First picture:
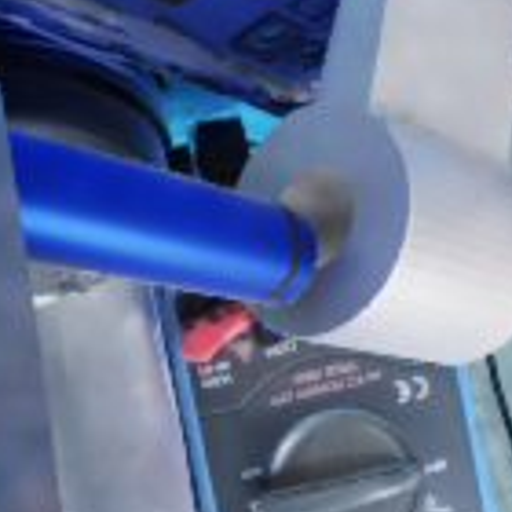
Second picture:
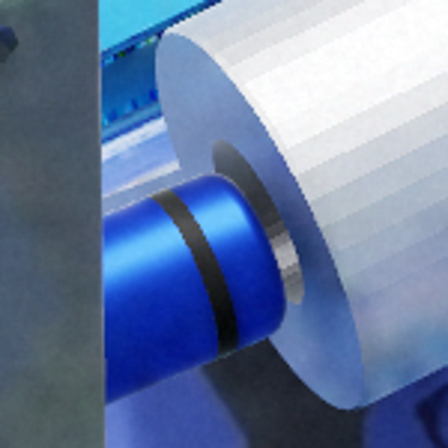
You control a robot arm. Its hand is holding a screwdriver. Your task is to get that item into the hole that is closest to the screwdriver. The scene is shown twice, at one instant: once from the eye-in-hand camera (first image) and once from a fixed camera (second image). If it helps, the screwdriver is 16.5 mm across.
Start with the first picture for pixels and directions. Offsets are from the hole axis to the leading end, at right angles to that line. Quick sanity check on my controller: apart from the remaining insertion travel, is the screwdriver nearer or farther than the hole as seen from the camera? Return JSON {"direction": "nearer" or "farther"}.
{"direction": "farther"}
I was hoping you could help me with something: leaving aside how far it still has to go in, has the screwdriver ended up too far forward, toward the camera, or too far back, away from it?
back
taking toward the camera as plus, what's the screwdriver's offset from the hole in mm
-1 mm
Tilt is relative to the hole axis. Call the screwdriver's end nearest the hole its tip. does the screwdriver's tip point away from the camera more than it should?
yes
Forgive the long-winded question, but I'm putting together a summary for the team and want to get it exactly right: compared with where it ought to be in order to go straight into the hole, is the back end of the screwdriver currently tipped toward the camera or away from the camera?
Toward
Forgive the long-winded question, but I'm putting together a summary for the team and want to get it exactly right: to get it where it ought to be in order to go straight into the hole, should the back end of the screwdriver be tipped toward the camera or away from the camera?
Away
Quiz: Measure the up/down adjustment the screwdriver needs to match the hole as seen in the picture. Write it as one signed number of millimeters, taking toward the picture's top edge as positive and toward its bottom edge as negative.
+8 mm
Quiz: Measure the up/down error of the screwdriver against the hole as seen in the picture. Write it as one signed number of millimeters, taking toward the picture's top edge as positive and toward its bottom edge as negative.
-8 mm
